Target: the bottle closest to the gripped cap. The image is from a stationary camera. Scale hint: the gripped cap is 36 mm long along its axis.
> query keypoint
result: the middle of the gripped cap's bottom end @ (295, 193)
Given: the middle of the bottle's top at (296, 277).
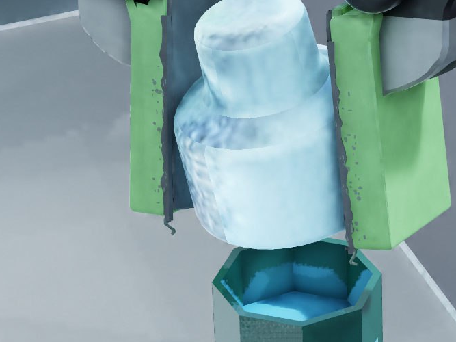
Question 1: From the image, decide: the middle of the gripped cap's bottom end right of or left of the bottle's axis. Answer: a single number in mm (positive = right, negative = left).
0.4
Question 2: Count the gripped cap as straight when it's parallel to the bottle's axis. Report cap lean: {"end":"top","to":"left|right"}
{"end":"top","to":"left"}
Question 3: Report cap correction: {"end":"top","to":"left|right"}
{"end":"top","to":"right"}
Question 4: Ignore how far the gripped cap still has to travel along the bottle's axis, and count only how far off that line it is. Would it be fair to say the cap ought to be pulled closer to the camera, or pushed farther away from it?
pulled
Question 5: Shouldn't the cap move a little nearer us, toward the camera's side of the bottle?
Yes
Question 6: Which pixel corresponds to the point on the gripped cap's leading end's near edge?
(298, 250)
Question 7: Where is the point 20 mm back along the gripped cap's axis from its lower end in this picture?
(269, 95)
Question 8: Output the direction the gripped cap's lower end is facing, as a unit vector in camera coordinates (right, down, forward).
[0.25, 0.83, 0.49]
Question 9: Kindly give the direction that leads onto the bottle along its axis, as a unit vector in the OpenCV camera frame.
[0.06, 0.86, 0.50]
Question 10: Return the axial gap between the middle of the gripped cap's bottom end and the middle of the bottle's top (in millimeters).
16.3
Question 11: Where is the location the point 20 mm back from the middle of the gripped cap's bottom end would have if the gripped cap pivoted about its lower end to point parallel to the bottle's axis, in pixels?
(292, 92)
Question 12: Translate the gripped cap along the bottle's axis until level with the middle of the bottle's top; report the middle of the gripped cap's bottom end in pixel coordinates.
(298, 272)
